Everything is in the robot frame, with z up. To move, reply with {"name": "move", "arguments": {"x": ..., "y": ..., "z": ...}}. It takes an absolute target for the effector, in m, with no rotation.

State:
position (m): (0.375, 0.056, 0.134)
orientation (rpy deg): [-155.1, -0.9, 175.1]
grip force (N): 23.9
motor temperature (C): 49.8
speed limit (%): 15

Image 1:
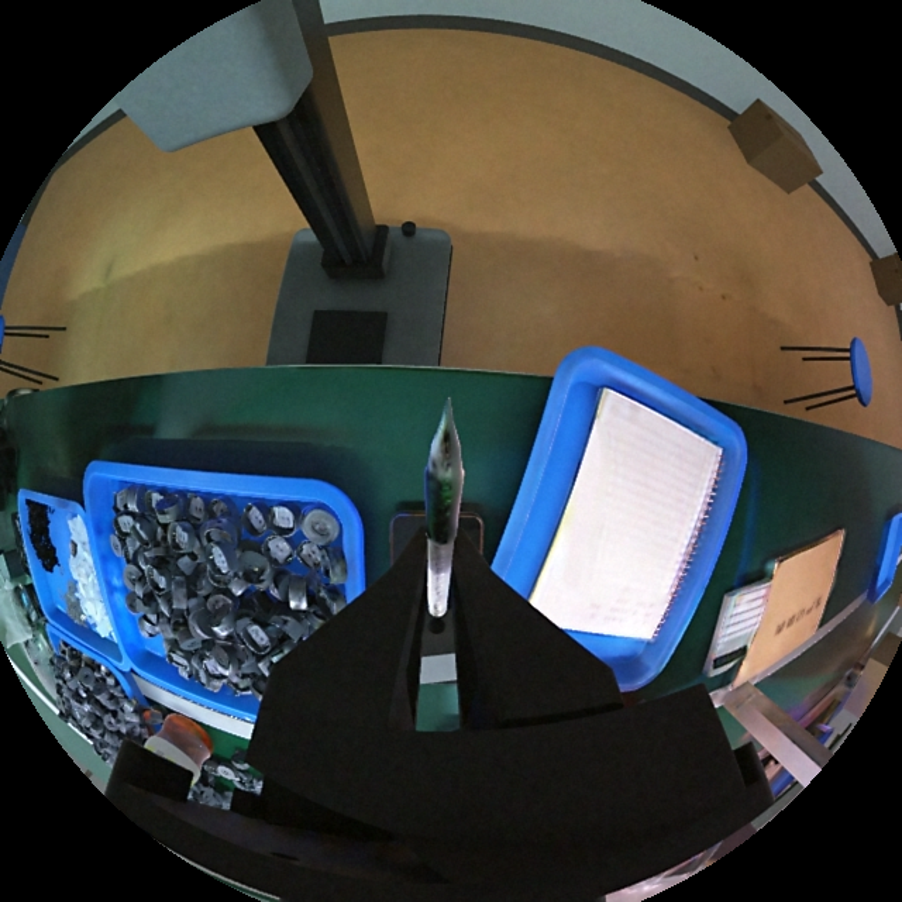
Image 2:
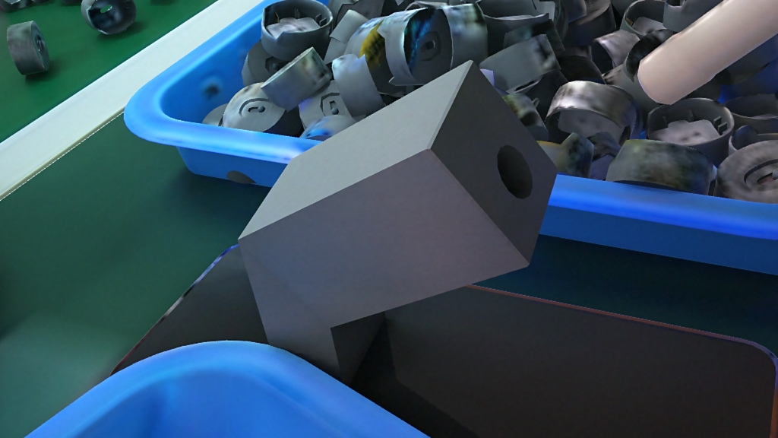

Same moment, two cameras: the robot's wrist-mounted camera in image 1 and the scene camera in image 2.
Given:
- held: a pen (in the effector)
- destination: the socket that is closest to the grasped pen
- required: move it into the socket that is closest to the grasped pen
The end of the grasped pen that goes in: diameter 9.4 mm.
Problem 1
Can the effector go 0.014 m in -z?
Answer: {"name": "move", "arguments": {"x": 0.375, "y": 0.056, "z": 0.120}}
